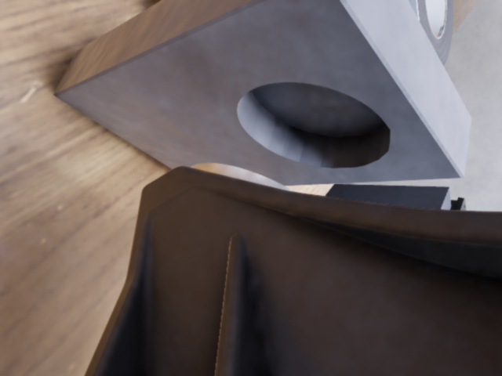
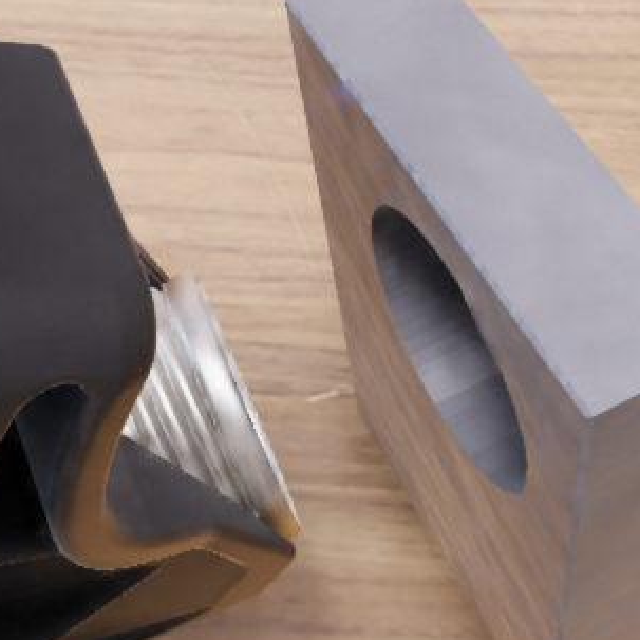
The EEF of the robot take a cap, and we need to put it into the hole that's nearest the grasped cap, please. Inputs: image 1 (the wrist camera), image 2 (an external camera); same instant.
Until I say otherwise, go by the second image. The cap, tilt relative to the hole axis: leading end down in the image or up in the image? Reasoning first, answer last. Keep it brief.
Leading end at (248, 401)
10 mm back along its center line: (181, 429)
If it were straight, that would be at (182, 433)
The difference has a component of 3.5 px up in the image
At about 7.2 px/mm, that's 3.5 / 7.2 = 0.5 mm
Its rear end leans asin(0.5 / 10) = 3° that way, so its leading end points down in the image
Answer: Down
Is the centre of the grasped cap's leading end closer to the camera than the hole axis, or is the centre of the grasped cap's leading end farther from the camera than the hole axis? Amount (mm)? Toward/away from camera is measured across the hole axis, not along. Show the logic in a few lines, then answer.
The second image: leading end at (248, 401), hole at (444, 351)
The first image: leading end at (258, 205), hole at (311, 131)
Let g be the gap along the axis, d the offset away from the second image's camera, and s the offset downward in the second image
s ≈ -5.5 mm
In the second image it looks 27.9 mm out along the axis: 0.97 g + 0.24 d = 27.9
In the first image it looks -7.8 mm across the axis (right is positive): -0.98 d + 0.17 s = -7.8
Solving: g = 27.0 mm, d = 7.0 mm
Answer: Farther, 7.0 mm
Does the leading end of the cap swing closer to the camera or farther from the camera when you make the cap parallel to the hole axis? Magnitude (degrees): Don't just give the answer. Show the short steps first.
If it were straight, the cap would be seen about 85° from end-on
It's seen about 92° from end-on
Its rear end leans 92 - 85 = 7° farther from the camera, so its leading end points closer to the camera
Answer: Farther, 7°
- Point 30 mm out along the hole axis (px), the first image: (284, 229)
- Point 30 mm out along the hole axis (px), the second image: (249, 445)
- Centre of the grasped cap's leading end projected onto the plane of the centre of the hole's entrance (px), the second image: (417, 321)
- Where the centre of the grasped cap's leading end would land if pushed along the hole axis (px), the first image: (285, 117)
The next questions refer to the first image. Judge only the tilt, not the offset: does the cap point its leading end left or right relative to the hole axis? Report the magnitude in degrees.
Right, 7°
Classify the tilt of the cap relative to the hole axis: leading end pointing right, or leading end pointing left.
Right
